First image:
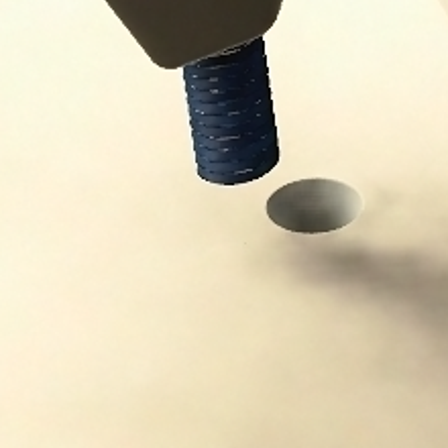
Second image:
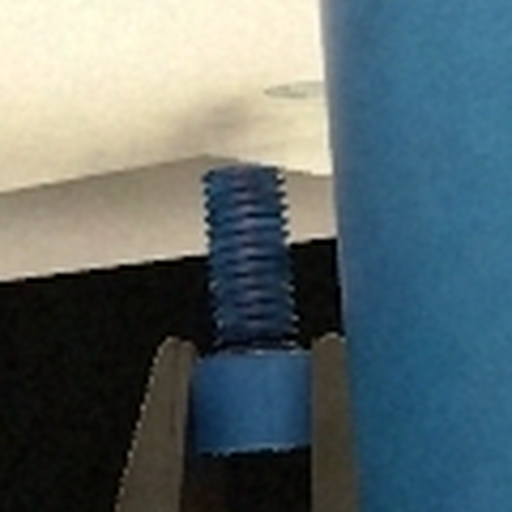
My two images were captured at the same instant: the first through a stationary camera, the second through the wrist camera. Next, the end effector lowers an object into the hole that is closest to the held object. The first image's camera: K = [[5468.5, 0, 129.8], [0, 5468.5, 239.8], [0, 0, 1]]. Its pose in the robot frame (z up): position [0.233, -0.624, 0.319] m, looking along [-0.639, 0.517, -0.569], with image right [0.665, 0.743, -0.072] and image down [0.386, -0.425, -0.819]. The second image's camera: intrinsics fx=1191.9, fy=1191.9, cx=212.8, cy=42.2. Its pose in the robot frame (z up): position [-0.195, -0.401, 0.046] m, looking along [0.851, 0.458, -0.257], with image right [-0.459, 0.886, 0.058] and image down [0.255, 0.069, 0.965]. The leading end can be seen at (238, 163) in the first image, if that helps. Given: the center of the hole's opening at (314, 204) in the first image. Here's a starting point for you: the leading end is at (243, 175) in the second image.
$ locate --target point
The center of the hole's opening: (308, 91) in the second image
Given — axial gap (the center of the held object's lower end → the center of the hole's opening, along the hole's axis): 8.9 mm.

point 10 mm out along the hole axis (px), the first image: (309, 118)
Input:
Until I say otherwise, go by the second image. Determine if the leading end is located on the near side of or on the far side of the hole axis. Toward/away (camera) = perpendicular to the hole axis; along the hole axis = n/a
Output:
near side
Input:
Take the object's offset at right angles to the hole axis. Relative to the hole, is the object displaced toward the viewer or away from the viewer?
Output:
Toward the viewer
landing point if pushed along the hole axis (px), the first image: (244, 239)
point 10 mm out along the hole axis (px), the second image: (316, 188)
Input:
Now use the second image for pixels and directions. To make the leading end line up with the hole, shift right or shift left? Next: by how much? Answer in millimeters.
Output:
7 mm right
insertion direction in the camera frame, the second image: [-0.06, -0.96, 0.26]
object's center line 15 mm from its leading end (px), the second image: (255, 333)
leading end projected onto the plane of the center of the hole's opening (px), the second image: (237, 85)
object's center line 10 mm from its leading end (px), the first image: (225, 73)
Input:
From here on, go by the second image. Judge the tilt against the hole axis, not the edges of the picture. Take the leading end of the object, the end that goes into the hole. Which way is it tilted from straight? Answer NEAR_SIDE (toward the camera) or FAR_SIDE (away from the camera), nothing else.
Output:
FAR_SIDE
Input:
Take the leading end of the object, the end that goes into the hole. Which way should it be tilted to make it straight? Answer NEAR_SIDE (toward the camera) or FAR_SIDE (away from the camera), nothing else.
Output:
NEAR_SIDE
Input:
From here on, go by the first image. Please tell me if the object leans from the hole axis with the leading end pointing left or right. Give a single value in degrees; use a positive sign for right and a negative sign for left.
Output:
3.4
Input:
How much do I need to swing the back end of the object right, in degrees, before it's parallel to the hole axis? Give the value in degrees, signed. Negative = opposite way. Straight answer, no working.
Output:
3.4
